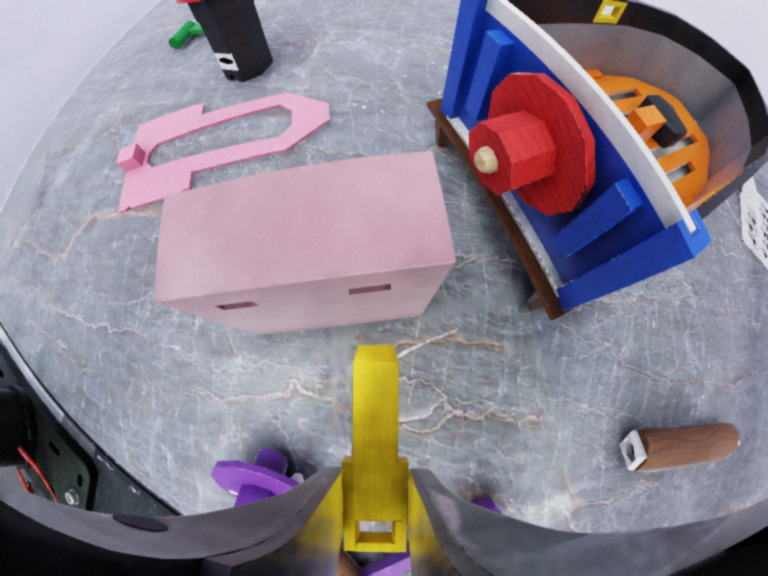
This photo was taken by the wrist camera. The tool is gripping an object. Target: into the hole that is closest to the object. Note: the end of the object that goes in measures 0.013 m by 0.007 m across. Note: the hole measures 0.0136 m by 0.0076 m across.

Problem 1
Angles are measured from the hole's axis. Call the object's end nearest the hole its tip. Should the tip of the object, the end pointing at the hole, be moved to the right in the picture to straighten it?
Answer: No
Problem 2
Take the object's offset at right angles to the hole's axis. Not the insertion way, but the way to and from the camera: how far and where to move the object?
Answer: 3.9 mm farther from the camera
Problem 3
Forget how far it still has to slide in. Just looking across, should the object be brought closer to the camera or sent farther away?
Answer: farther away
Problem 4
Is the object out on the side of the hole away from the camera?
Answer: No
